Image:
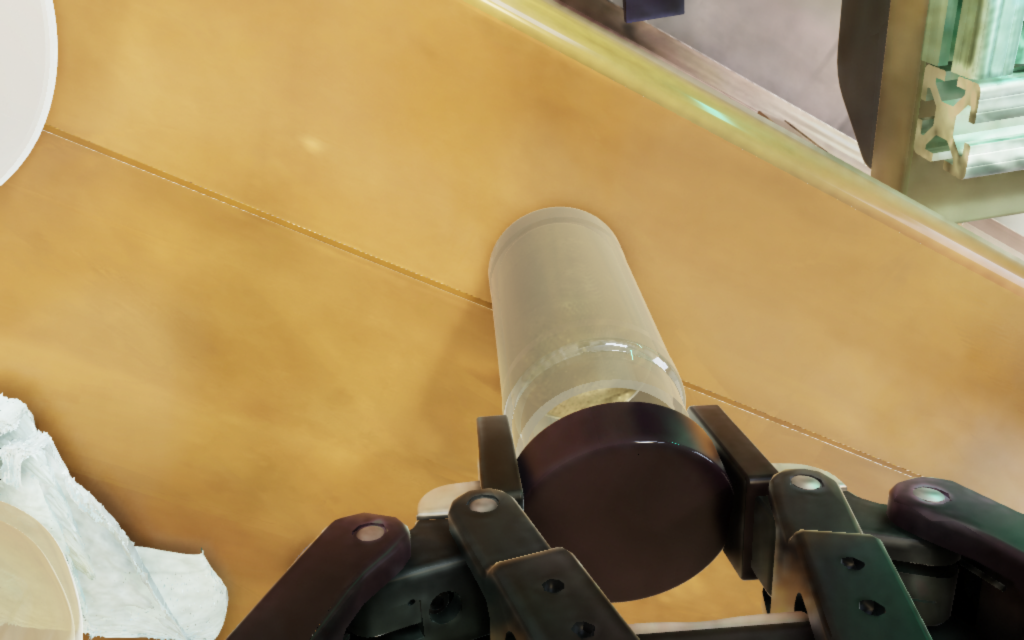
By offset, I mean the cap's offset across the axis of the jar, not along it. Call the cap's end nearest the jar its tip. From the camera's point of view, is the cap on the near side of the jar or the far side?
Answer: The far side.
